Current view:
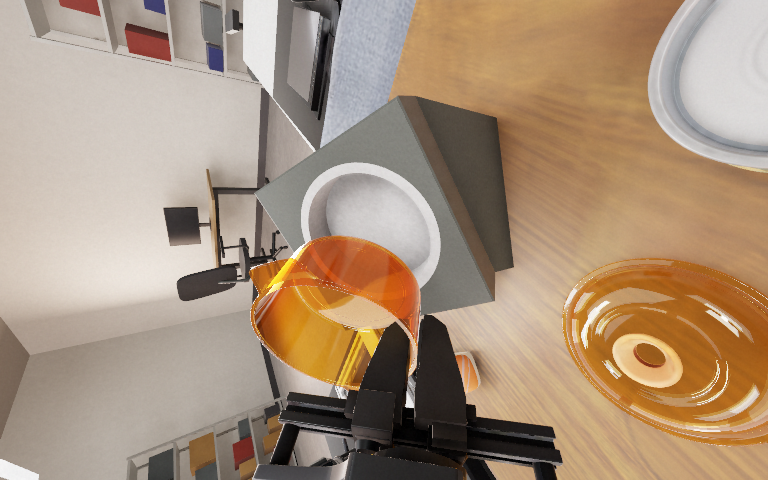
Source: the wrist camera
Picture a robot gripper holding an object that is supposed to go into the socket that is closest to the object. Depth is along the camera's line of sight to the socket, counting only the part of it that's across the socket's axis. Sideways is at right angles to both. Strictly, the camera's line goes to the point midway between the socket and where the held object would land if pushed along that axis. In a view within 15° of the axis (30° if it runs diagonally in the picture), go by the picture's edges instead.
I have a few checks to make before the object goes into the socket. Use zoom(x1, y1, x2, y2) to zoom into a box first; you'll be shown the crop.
zoom(230, 70, 520, 360)
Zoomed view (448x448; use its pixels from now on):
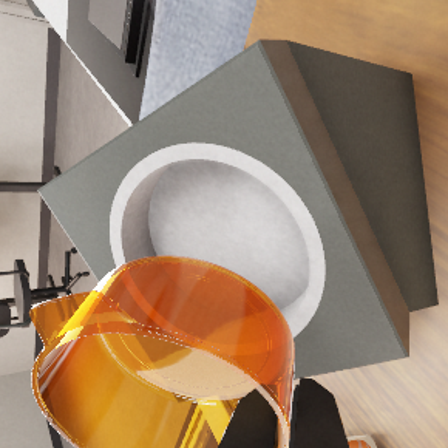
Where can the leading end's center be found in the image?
(191, 336)
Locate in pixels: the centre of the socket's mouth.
(208, 260)
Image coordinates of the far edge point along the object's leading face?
(149, 382)
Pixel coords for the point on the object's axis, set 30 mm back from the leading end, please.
(166, 401)
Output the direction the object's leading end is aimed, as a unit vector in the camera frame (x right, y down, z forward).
[0.19, -0.58, 0.79]
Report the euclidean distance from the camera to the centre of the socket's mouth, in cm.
17.4 cm
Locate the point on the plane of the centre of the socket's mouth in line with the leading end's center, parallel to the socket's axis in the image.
(213, 307)
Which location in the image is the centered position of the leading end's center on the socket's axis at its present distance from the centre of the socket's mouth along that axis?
(185, 286)
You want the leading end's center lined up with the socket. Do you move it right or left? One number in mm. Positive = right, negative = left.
-13.8
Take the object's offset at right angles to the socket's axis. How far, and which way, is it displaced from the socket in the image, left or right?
13.8 mm right
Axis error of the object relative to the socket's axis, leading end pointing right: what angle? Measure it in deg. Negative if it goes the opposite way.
-12.5
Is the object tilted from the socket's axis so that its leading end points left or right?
Left
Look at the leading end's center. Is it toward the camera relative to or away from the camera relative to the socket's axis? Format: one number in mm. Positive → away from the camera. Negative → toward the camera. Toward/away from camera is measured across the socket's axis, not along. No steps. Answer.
17.5
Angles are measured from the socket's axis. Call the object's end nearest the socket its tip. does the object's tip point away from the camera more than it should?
no
